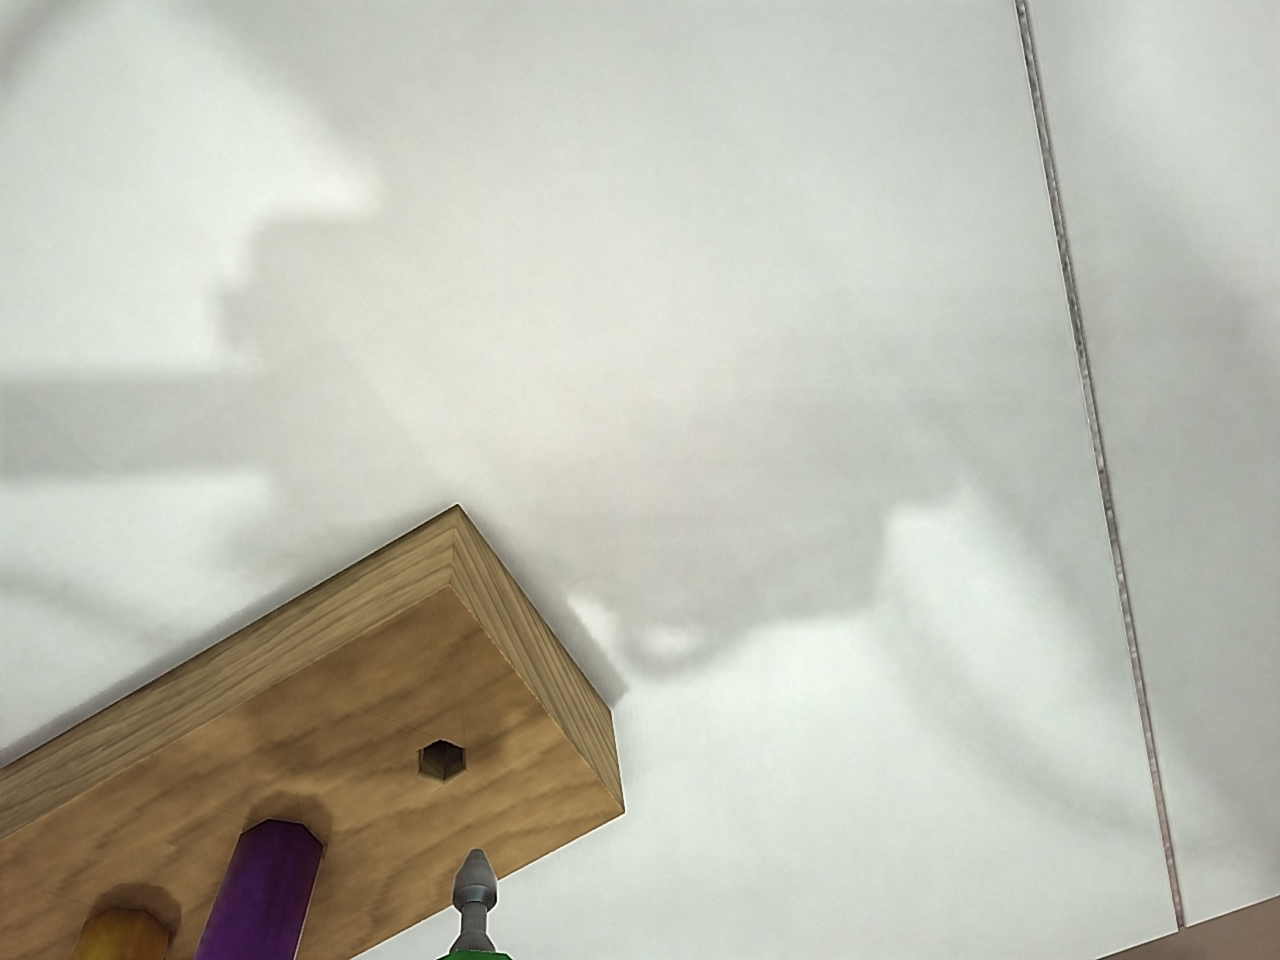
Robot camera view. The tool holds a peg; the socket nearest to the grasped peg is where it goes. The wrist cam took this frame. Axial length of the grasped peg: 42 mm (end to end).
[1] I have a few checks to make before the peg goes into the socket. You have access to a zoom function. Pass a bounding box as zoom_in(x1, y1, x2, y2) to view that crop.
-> zoom_in(200, 390, 770, 960)
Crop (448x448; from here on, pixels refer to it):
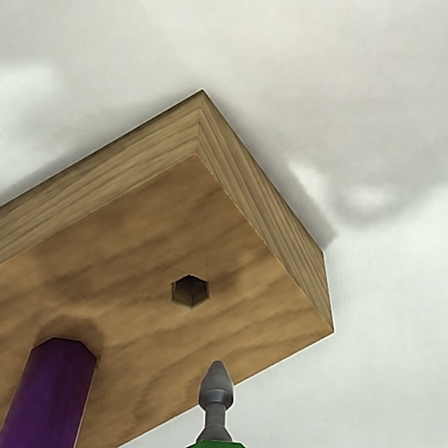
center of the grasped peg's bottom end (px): [217, 363]
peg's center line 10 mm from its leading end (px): [214, 425]
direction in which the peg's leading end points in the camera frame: [-0.10, -0.50, 0.86]
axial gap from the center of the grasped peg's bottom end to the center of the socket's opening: 26.1 mm
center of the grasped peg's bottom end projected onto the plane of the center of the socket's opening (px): [222, 250]
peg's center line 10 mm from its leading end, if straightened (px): [215, 419]

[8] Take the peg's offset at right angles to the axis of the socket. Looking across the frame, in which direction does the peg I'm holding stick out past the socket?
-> To the right.

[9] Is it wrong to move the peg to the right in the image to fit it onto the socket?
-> Yes

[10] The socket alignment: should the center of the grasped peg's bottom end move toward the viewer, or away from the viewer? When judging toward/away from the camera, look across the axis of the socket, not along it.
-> away

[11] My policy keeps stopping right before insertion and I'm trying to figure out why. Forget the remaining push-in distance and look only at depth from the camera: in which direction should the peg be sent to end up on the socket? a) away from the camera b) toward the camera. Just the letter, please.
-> a

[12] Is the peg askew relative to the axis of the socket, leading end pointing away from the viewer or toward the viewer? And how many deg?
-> toward, 6 degrees
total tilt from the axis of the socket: 6 degrees
